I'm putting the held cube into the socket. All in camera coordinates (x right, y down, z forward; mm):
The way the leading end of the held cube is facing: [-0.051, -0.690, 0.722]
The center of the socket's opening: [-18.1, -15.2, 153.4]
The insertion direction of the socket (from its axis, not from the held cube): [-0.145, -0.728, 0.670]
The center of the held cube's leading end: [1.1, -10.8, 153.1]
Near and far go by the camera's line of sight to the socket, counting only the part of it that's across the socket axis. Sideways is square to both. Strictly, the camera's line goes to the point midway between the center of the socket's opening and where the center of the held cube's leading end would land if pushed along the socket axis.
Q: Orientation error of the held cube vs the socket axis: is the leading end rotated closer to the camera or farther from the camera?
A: farther
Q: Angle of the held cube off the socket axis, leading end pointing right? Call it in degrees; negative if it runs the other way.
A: +5
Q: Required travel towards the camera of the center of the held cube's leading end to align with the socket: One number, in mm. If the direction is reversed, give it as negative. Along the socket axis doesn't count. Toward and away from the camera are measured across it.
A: +4
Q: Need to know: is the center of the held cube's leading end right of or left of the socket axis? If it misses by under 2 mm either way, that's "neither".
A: right
